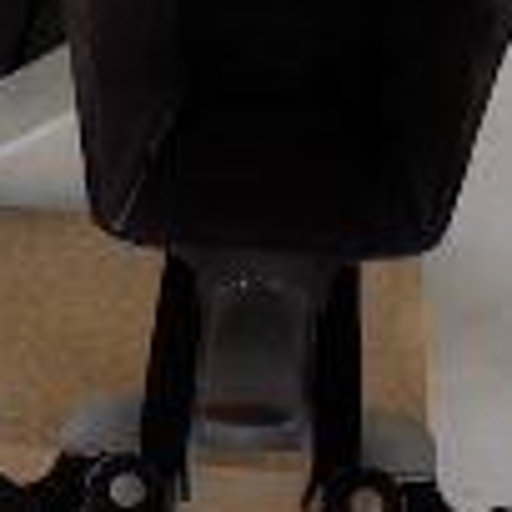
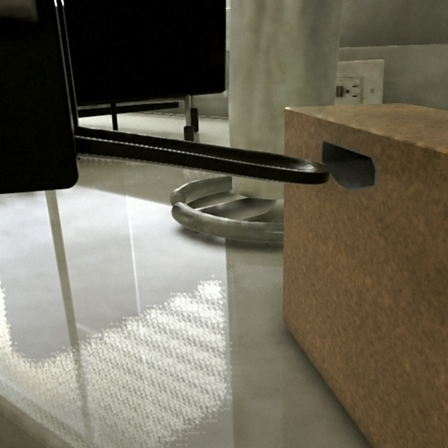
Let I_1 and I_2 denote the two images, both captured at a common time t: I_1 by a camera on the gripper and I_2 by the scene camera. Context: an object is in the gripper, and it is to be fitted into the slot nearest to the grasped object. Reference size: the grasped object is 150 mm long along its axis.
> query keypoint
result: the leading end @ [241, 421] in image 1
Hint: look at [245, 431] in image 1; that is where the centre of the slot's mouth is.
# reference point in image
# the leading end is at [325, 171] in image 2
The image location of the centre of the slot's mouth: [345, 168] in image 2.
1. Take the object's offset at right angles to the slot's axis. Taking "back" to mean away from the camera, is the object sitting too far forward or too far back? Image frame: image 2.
too far forward

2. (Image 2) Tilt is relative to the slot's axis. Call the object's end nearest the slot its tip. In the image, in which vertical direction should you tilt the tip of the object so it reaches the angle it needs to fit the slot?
Up

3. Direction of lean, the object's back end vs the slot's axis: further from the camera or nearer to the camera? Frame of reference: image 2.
Nearer

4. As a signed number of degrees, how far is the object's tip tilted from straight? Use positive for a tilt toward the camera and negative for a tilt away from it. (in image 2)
-2°
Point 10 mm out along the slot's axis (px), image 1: [246, 413]
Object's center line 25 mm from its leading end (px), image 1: [244, 386]
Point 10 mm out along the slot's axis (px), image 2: [305, 171]
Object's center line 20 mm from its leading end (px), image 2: [240, 164]
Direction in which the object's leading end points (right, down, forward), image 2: [0.95, 0.01, 0.30]
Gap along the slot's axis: 5 mm
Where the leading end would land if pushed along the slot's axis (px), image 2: [347, 169]
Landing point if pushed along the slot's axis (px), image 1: [240, 431]

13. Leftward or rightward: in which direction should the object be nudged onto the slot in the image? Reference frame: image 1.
Rightward

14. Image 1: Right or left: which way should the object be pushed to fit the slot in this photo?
It should be pushed to the right.
